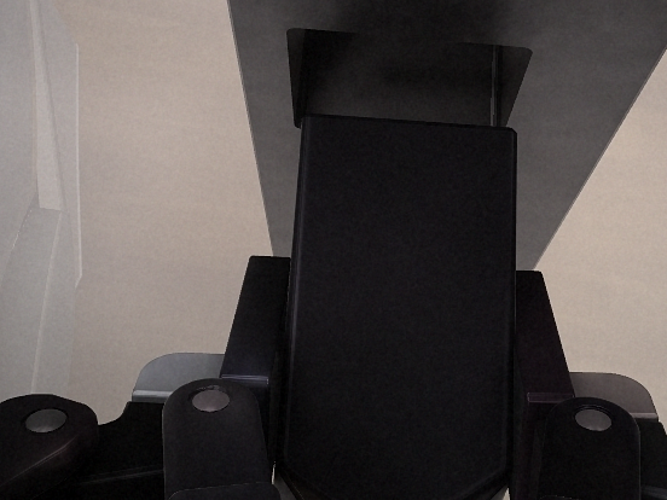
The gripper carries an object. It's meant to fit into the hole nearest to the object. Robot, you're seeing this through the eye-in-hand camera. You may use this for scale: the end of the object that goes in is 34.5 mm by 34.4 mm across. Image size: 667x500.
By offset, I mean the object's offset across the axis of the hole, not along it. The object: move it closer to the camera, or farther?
Closer
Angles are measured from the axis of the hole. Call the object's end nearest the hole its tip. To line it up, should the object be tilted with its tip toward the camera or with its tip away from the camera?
Tilt it 9.8° with its tip away from the camera.
